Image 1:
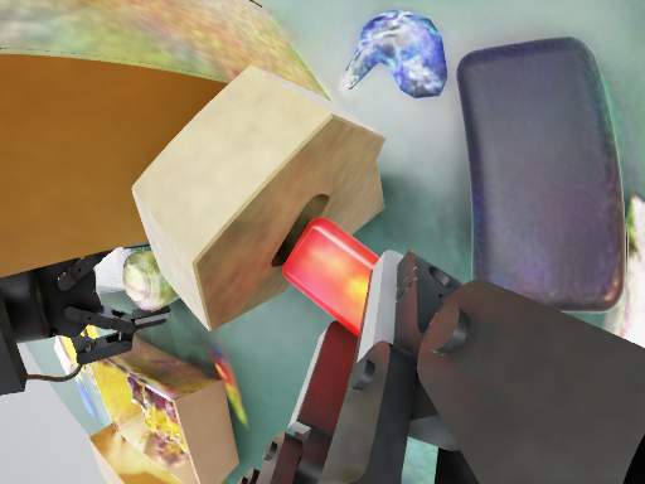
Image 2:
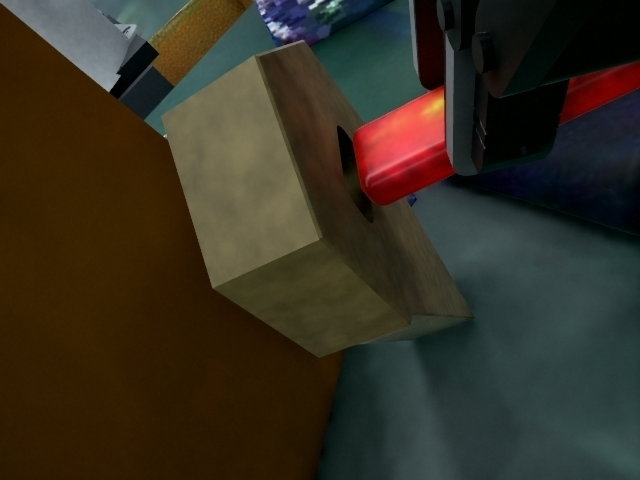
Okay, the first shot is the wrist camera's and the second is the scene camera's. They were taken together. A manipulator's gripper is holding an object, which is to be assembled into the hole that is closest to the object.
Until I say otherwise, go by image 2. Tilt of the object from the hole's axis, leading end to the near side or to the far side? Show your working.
If it were straight, the object would be seen about 75° from end-on
It's seen about 78° from end-on
Its rear end leans 78 - 75 = 3° to the far side, so its leading end points to the near side
=> near side
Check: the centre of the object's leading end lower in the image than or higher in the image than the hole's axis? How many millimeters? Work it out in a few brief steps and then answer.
Leading end at [360, 171], hole at [354, 172]
Gap along the axis ≈ 2.2 mm
Pushed straight in, it lands at [352, 174]
Its miss has a component of 1.0 px toward the bottom of the picture
Scale that way ≈ 3.72 px/mm
Offset = 1.0 / 3.72 = 0.3 mm
=> lower, 0.3 mm
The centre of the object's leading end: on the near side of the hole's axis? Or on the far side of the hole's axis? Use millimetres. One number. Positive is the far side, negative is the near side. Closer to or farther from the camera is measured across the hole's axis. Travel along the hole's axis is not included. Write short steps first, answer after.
Image 2: leading end at [360, 171], hole at [354, 172]
Image 1: leading end at [298, 243], hole at [299, 232]
Let g be the gap along the axis, d the offset away from image 2's camera, and s the offset downward in image 2
s ≈ 0.3 mm
In image 2 it looks 1.4 mm out along the axis: 0.96 g + 0.27 d = 1.4
In image 1 it looks 2.7 mm across the axis (down is positive): -0.97 d + 0.26 s = 2.7
Solving: g = 2.2 mm, d = -2.7 mm
=> -2.7
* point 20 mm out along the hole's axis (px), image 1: [347, 274]
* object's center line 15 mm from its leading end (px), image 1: [336, 273]
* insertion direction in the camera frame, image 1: [-0.73, -0.63, 0.25]
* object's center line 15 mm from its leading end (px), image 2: [411, 145]
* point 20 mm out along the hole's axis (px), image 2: [422, 138]
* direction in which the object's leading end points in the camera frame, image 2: [-0.86, 0.39, 0.33]
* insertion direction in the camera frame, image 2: [-0.84, 0.38, 0.38]
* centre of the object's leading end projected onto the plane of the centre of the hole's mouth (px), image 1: [293, 238]
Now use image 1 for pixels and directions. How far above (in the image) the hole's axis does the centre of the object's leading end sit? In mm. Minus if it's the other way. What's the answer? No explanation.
-2.8
